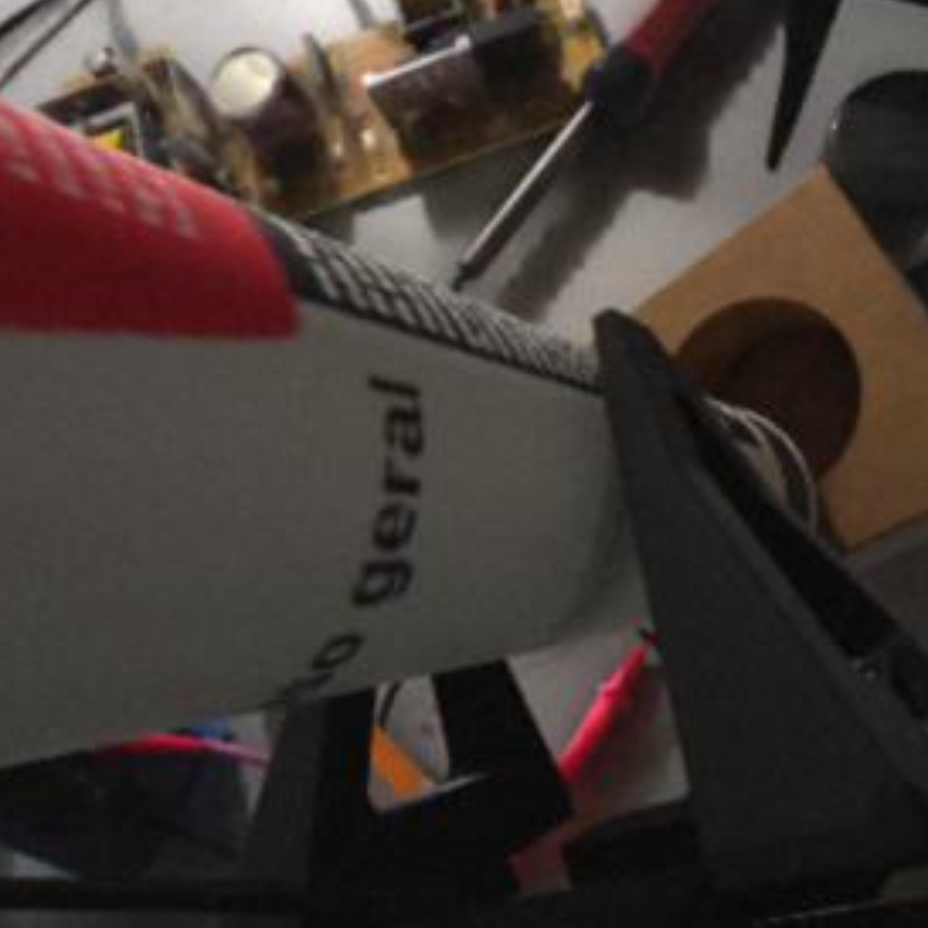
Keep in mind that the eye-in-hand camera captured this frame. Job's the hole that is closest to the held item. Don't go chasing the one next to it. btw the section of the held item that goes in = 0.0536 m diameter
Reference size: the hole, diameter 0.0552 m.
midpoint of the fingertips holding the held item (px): (486, 396)
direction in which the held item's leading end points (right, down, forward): [0.53, 0.09, 0.84]

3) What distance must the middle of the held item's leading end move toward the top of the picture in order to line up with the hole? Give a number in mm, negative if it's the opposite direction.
30.3
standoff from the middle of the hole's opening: 2.6 mm

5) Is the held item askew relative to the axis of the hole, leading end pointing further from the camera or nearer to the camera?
further

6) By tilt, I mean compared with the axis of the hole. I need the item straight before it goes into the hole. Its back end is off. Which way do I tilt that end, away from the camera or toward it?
Away from the camera.

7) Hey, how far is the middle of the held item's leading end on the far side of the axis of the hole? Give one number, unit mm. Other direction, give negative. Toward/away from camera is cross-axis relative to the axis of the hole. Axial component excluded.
1.0
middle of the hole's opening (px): (752, 400)
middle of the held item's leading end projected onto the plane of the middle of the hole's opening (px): (718, 510)
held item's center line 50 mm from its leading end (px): (627, 500)
